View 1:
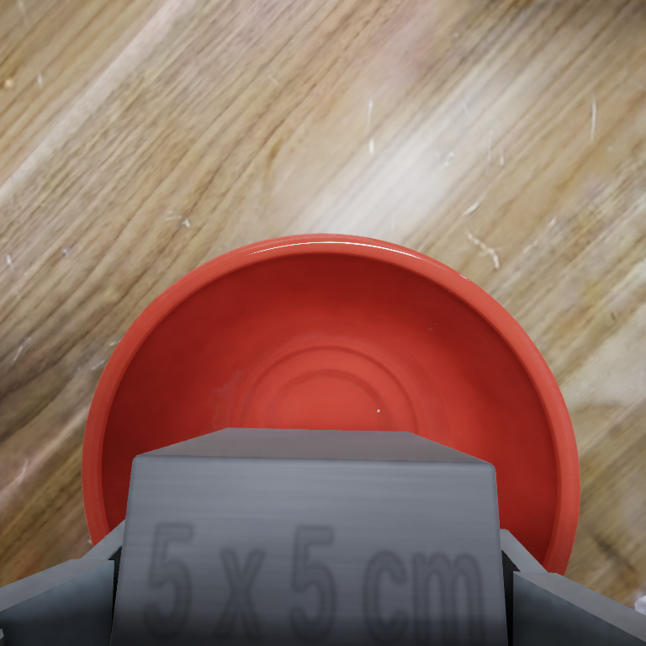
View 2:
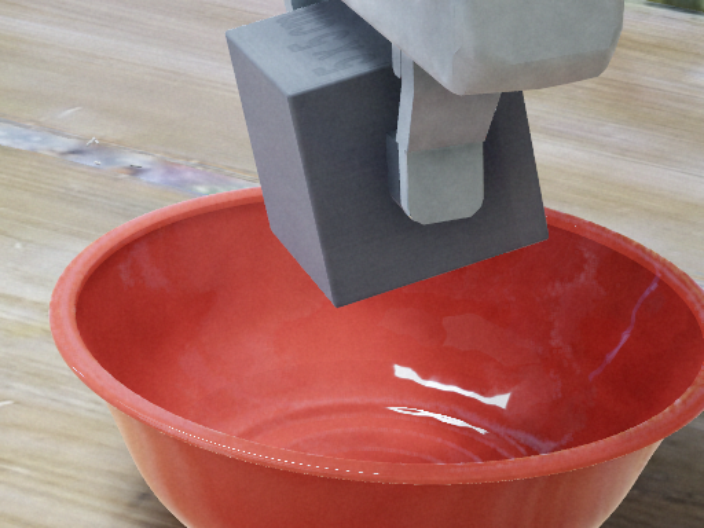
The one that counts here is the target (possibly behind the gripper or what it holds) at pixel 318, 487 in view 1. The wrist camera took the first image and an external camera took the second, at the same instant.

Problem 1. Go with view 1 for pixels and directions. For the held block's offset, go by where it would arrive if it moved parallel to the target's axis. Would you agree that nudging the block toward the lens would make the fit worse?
No

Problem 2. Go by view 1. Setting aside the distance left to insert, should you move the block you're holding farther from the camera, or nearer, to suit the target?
Nearer

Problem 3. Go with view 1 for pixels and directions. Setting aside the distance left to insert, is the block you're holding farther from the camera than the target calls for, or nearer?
Farther

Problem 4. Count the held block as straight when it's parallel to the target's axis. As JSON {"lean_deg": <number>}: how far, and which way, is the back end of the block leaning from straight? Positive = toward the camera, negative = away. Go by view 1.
{"lean_deg": 14.3}

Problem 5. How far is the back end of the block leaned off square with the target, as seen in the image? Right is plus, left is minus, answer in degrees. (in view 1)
1.7°

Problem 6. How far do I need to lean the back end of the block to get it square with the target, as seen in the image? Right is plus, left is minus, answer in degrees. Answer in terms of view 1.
-1.7°

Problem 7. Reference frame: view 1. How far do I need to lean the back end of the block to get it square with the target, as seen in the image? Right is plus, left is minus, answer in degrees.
-1.7°

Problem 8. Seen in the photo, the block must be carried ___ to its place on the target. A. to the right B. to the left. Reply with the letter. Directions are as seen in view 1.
B
